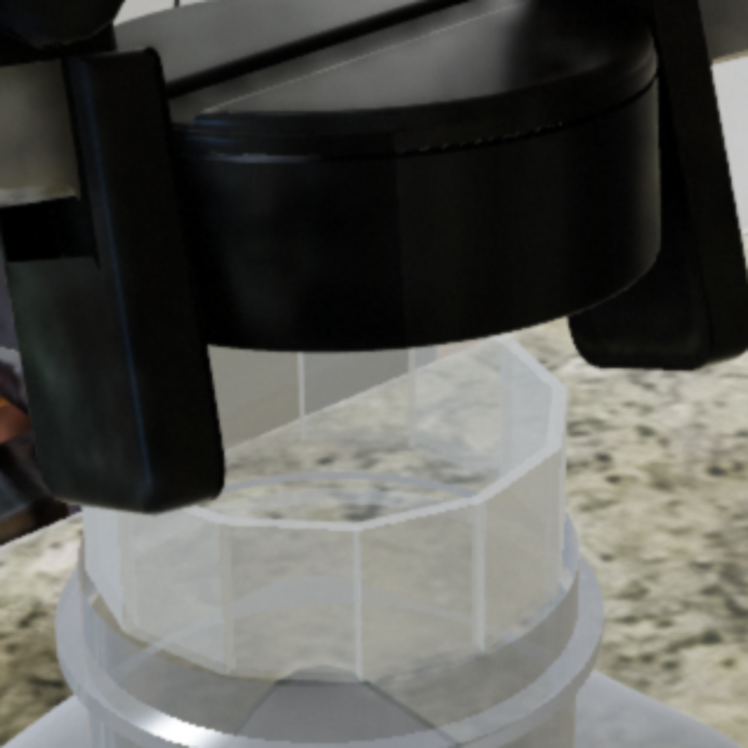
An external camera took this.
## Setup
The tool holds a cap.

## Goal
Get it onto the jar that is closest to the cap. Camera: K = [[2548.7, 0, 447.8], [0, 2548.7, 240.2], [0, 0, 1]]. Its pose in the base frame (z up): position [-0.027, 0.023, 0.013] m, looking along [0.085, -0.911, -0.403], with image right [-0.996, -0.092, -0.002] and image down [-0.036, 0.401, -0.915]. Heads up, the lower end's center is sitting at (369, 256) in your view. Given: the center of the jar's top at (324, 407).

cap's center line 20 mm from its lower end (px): (356, 43)
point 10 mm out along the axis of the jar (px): (322, 312)
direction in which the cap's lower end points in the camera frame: [0.05, 0.95, 0.30]
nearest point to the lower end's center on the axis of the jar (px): (320, 239)
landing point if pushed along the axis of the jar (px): (372, 426)

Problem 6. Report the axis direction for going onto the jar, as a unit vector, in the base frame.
[0.00, 0.00, -1.00]

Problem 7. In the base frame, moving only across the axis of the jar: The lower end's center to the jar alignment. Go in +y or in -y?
-y

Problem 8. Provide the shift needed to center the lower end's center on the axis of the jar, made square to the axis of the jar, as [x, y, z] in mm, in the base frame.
[5.0, -3.5, 0.0]

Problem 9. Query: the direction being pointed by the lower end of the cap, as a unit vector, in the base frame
[-0.06, 0.11, -0.99]

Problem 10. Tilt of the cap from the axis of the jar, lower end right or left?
right

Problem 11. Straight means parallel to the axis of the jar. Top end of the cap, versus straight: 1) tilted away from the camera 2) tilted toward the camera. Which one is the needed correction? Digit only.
2

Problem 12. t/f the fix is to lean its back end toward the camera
true

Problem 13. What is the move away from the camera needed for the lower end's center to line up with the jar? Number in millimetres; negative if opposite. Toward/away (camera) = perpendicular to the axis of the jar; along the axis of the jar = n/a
+4.1

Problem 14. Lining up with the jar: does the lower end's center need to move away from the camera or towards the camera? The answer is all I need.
away

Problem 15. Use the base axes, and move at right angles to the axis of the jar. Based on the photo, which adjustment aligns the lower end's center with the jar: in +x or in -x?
+x
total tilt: 7°
